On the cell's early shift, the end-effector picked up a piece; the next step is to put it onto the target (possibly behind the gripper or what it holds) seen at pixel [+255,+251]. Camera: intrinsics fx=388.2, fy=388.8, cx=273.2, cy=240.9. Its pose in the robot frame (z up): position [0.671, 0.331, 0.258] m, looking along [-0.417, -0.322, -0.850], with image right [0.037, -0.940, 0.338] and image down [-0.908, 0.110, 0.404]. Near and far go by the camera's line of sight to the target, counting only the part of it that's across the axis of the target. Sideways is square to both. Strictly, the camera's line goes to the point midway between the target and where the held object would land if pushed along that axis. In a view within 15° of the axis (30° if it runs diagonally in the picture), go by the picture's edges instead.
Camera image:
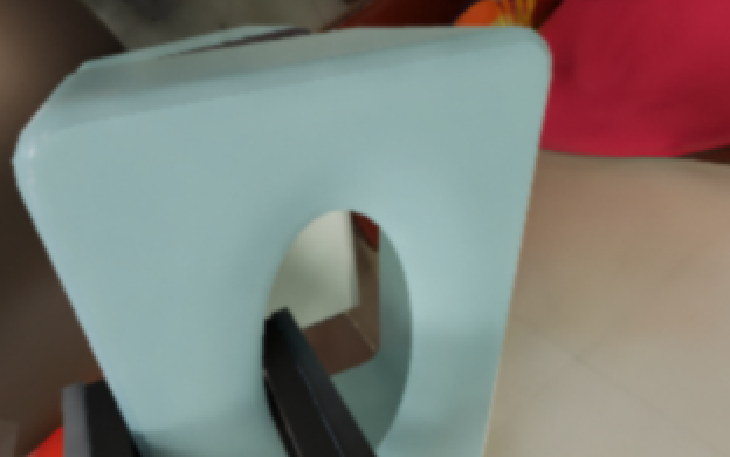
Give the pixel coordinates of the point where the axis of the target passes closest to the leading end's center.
(258, 255)

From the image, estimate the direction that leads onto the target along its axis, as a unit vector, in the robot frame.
[0.00, 0.00, -1.00]

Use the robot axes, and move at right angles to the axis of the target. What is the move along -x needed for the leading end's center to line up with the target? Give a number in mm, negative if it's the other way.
-3.2

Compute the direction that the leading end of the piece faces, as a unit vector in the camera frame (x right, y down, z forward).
[-0.34, -0.39, 0.86]

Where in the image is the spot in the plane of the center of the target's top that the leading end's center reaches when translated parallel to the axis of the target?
(263, 257)

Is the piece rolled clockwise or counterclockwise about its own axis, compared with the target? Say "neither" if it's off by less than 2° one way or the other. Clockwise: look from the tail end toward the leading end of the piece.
Clockwise

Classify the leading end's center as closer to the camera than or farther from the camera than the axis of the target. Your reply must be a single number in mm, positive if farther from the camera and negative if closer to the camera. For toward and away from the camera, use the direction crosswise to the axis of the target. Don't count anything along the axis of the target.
4.6

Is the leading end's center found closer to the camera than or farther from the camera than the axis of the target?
Farther

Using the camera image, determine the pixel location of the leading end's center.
(266, 261)

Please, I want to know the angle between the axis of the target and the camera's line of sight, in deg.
31

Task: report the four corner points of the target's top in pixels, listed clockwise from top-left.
(91, 166), (340, 97), (361, 306), (184, 379)

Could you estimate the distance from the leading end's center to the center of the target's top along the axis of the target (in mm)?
3.8

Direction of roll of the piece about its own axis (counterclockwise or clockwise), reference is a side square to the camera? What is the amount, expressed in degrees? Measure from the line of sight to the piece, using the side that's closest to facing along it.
23° clockwise

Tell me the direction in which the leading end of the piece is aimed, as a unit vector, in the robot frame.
[-0.01, 0.00, -1.00]

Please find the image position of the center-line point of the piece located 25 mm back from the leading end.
(288, 291)

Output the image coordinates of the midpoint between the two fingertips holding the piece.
(190, 364)

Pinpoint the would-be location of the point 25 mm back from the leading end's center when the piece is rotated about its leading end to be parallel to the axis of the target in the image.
(288, 292)

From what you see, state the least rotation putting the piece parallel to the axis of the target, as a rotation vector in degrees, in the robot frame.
[0, -1, 0]
